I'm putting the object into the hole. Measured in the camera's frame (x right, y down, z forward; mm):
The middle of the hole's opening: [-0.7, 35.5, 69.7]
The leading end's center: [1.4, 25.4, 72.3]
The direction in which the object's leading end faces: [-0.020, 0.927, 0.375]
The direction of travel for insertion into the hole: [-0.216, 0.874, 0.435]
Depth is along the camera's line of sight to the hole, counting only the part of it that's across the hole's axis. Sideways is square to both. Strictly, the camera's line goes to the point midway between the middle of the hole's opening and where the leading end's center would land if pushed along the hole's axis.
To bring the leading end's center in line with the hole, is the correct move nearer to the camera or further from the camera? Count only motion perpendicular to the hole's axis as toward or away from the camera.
Nearer
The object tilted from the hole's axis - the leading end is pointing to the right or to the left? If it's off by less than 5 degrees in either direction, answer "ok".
Right
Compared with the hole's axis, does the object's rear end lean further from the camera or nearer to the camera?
Further
